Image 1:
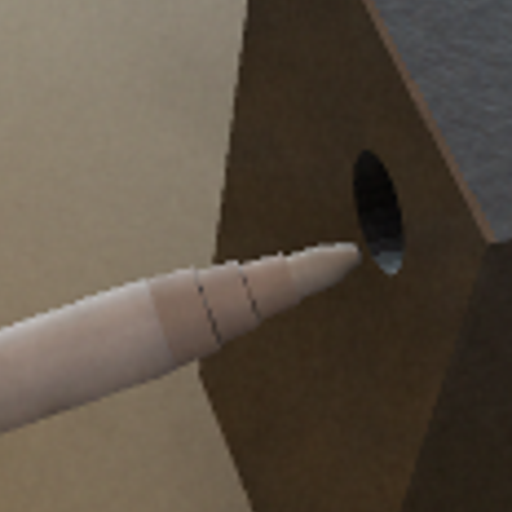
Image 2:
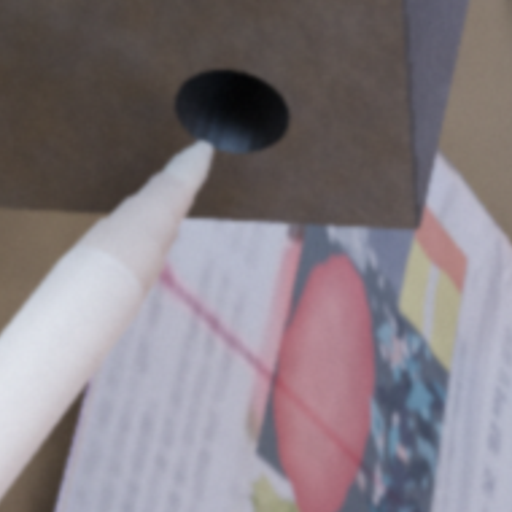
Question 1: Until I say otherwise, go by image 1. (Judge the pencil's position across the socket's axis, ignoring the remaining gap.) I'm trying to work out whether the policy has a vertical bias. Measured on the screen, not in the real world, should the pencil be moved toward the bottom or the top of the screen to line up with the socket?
Top

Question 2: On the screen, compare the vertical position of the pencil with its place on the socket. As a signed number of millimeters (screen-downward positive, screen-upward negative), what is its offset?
+2.9 mm

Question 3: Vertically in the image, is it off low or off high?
Low

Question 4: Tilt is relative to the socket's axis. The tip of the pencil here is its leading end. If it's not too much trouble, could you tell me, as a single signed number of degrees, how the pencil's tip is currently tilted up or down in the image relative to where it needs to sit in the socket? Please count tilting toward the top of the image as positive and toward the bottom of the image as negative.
+6°

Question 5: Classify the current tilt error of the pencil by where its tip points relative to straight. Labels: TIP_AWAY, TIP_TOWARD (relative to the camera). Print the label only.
TIP_TOWARD

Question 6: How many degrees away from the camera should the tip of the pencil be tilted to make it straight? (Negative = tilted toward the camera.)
15°

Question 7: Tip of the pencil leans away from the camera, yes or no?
No
